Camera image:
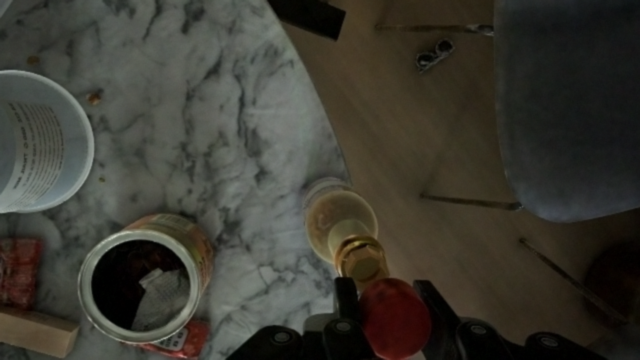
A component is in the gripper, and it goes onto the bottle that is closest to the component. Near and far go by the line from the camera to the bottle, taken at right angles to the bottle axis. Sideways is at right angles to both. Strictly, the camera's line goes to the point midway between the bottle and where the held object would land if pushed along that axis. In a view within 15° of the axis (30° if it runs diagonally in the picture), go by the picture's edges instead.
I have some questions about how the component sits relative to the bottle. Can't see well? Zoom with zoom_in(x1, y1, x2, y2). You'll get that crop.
zoom_in(290, 210, 440, 360)
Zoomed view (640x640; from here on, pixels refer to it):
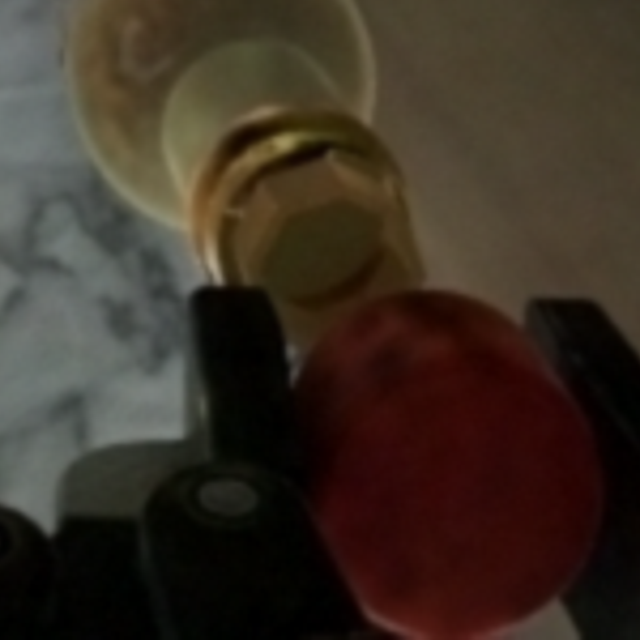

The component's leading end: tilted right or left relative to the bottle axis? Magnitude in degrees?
Right, 1°

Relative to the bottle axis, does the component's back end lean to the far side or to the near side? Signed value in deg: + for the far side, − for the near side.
+1

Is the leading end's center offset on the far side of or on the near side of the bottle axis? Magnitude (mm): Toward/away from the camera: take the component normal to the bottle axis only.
Far side, 1.8 mm

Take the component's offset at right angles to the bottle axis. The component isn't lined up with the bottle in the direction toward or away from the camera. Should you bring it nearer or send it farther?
Nearer

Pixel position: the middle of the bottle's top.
[335, 273]

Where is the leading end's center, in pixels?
[420, 423]

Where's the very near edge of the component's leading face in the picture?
[354, 308]

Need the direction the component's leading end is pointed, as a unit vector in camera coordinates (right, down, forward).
[-0.07, -0.14, 0.99]

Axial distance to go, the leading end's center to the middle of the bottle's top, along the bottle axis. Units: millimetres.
32.9 mm

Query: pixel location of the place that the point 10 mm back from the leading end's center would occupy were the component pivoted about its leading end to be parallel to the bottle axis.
[451, 477]

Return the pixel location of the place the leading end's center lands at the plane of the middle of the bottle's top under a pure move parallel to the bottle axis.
[342, 287]
